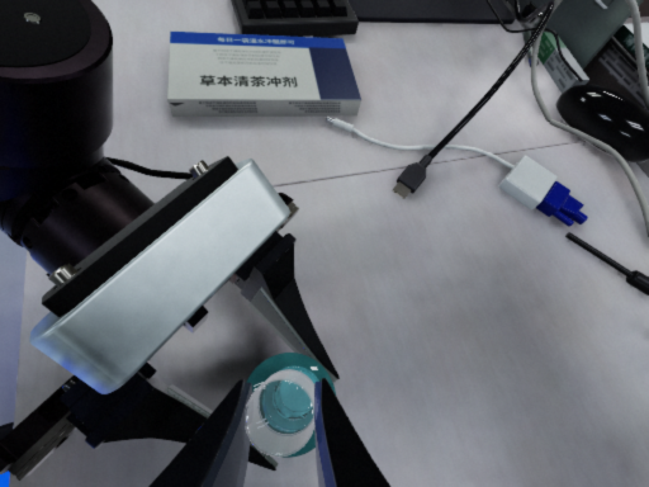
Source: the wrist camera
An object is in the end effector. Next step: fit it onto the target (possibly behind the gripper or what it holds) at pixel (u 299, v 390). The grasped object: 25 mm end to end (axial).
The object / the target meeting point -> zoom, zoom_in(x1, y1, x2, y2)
zoom_in(190, 337, 340, 487)
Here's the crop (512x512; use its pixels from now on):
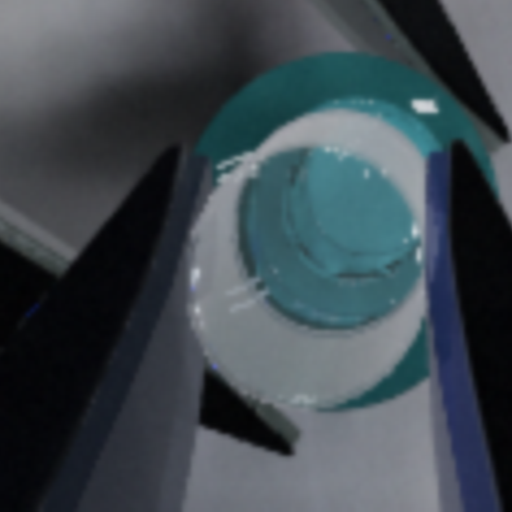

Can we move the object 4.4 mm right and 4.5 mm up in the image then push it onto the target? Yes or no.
No. Tilt the object's top 8 degrees right and 12 degrees up in the image, pivoting on its bottom. Then make that move, and guide it straight on.
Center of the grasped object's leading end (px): (336, 221)
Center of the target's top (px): (373, 182)
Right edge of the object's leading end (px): (441, 224)
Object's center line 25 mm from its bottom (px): (307, 273)
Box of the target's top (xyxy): [305, 111, 439, 258]
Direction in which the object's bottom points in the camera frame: [-0.01, 0.27, 0.96]

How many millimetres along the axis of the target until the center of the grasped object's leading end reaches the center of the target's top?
Hard to tell from nearly end-on: probably 1 to 16 mm. A look from the side would settle it.
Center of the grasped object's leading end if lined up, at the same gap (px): (382, 172)
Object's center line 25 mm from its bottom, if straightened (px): (354, 198)
